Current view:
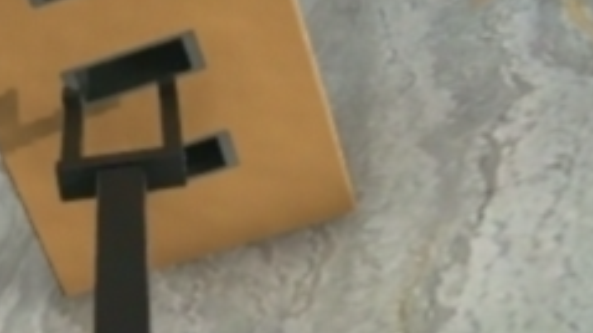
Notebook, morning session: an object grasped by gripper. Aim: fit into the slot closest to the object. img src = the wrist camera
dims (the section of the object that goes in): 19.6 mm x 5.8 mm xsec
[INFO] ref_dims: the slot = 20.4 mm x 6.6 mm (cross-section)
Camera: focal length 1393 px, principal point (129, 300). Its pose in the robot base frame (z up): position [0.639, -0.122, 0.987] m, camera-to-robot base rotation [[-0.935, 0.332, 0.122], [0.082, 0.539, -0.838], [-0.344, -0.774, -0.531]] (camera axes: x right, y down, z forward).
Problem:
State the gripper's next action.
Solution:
Tilt the object's back end 4.0° away from the viewer, pivoting on its leading end. Twist it 11.6° anticlockwise, as seen from its back end. Shift the object 2.3 mm to the right. Then slide it straight in.
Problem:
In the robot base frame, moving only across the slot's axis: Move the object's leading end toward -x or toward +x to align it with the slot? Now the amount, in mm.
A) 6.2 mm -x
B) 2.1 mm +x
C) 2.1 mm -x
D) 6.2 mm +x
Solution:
C
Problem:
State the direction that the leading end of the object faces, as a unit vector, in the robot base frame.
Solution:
[-0.05, -1.00, -0.06]
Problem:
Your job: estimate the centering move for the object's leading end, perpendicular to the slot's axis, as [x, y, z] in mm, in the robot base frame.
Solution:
[-2.1, 0.2, -0.8]
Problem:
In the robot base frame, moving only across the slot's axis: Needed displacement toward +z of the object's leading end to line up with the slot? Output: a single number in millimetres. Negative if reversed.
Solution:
-0.8
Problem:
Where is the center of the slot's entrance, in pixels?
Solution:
(133, 70)
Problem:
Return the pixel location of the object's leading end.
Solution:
(120, 93)
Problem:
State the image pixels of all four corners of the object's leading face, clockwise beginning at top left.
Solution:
(61, 85), (174, 70), (178, 102), (67, 116)
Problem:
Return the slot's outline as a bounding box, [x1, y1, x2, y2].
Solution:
[73, 36, 192, 103]
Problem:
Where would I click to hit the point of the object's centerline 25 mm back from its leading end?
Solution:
(121, 153)
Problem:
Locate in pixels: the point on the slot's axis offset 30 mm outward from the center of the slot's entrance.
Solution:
(134, 150)
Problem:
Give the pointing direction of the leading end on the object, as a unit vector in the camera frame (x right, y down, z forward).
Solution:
[-0.01, -0.50, 0.86]
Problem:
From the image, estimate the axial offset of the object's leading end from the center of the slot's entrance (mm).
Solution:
9.5
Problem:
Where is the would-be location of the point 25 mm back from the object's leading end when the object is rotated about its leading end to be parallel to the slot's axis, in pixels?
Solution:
(121, 163)
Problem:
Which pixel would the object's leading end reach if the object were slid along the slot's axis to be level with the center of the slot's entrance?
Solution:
(120, 70)
